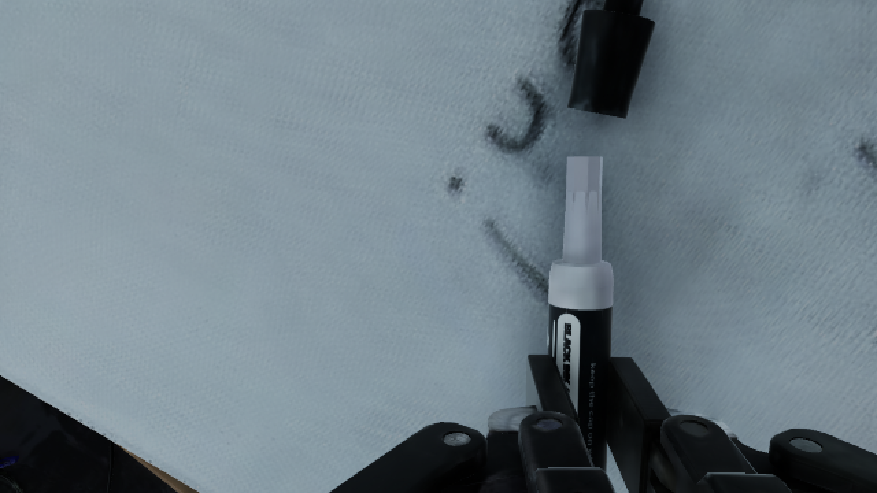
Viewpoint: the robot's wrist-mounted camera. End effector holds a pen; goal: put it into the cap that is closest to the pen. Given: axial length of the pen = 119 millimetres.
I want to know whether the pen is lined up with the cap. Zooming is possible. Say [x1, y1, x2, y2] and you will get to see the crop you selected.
[480, 60, 720, 300]
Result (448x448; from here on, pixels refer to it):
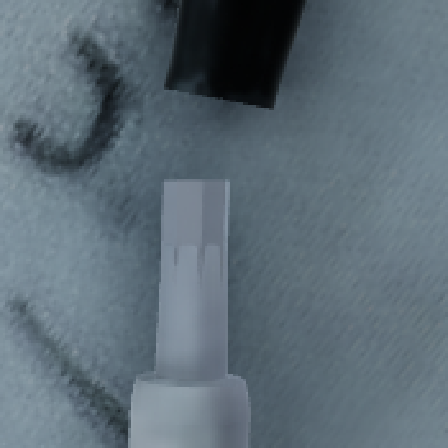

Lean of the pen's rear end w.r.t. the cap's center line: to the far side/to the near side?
near side

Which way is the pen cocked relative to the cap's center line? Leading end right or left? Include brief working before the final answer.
Leading end at (196, 180)
30 mm back along its center line: (189, 395)
If it were straight, that would be at (146, 386)
The difference has a component of 44.2 px right
At about 7.17 px/mm, that's 44.2 / 7.17 = 6.2 mm
Its rear end leans asin(6.2 / 30) = 12° that way, so its leading end points left
So: left

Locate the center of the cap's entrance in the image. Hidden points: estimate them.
(218, 98)

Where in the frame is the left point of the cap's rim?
(181, 91)

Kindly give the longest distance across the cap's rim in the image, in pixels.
75

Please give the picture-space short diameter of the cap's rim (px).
0

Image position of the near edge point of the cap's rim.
(218, 98)

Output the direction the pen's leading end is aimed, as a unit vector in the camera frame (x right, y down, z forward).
[0.00, -0.99, -0.13]

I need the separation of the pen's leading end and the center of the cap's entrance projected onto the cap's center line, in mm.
11.3

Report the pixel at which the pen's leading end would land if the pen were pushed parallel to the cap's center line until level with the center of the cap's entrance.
(216, 98)
